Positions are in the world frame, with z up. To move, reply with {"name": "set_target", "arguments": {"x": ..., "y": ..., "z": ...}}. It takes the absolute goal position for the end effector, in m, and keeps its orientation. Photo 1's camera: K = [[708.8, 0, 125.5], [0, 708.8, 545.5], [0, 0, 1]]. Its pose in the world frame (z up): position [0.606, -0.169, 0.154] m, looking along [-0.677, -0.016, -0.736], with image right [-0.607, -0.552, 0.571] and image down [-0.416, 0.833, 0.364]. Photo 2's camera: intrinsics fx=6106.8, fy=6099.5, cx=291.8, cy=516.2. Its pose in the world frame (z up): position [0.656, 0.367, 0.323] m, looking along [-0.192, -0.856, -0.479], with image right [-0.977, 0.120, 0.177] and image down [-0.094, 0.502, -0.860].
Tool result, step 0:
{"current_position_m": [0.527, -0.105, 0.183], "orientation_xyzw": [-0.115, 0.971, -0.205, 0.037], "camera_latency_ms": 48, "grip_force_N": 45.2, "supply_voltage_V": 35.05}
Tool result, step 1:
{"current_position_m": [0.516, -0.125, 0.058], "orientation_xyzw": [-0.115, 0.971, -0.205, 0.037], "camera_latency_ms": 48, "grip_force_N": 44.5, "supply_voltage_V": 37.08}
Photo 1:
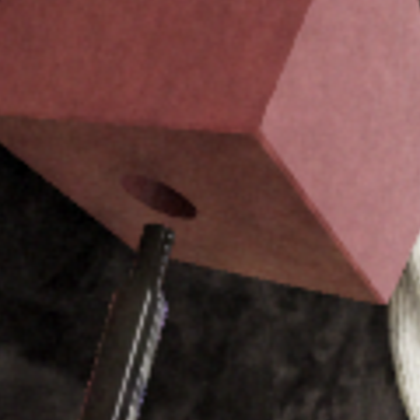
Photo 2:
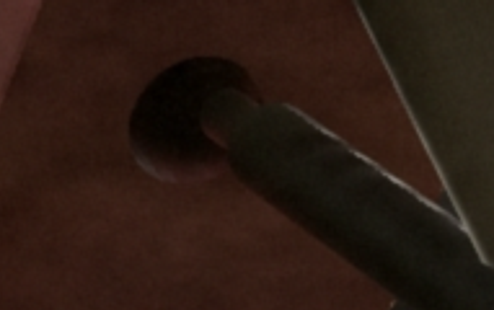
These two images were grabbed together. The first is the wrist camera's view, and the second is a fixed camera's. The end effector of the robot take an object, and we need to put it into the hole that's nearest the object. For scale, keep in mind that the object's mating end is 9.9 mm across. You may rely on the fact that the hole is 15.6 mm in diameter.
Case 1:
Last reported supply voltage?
37.08 V
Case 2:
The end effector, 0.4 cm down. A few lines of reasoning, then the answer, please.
Now at [0.516, -0.125, 0.058]
Move by [0.000, 0.000, -0.004]
x: 0.516 + 0.000 = 0.516
y: -0.125 + 0.000 = -0.125
z: 0.058 - 0.004 = 0.054
Answer: {"name": "set_target", "arguments": {"x": 0.516, "y": -0.125, "z": 0.054}}
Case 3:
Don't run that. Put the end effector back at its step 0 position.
{"name": "set_target", "arguments": {"x": 0.527, "y": -0.105, "z": 0.183}}
